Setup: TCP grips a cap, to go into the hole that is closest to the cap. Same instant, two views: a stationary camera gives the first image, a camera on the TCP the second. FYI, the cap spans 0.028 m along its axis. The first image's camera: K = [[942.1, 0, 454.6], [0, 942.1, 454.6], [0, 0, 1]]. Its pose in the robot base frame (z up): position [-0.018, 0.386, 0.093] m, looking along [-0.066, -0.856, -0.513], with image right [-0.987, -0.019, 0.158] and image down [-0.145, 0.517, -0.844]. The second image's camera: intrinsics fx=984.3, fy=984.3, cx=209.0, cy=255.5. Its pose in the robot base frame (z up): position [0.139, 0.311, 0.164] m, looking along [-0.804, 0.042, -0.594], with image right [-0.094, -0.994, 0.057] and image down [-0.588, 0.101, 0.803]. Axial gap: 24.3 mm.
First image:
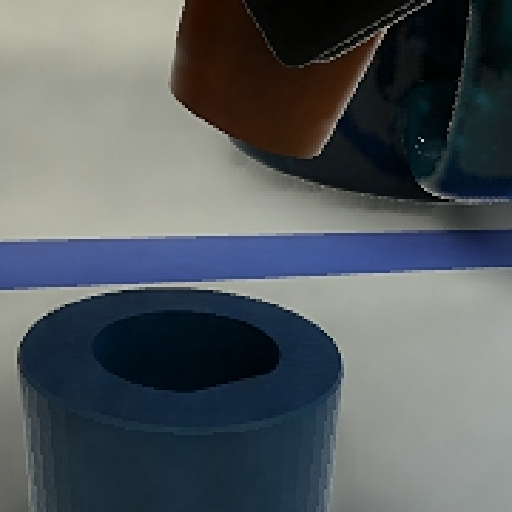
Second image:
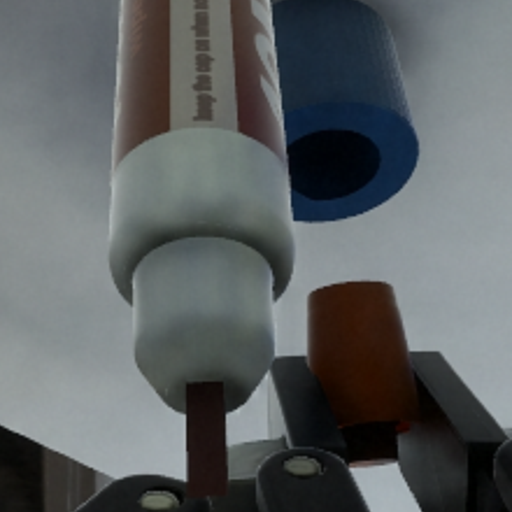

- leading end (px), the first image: [246, 117]
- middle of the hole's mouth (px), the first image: [188, 348]
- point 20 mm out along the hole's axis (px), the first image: [191, 157]
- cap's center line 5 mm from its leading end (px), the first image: [265, 65]
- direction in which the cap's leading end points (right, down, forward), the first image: [-0.45, 0.75, 0.48]
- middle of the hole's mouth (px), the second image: [327, 166]
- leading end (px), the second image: [350, 293]
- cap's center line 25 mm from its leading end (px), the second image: [368, 442]
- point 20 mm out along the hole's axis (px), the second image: [342, 256]
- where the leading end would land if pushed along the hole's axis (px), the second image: [331, 183]
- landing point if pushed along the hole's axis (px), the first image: [236, 352]
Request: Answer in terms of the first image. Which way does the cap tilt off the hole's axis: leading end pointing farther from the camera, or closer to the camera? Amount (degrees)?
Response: farther, 5°
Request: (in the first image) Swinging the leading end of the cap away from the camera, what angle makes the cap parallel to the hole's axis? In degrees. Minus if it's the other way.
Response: -5
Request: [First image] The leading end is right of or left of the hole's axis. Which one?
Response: right
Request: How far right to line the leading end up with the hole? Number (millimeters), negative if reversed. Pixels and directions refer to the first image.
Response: -5
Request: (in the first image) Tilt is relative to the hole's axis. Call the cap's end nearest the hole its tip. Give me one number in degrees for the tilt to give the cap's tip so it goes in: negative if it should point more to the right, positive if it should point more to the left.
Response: -17°
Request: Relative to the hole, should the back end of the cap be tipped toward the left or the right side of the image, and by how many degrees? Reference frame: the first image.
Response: Toward the left side, 17 degrees
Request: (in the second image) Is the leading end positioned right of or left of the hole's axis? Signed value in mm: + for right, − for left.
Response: 0
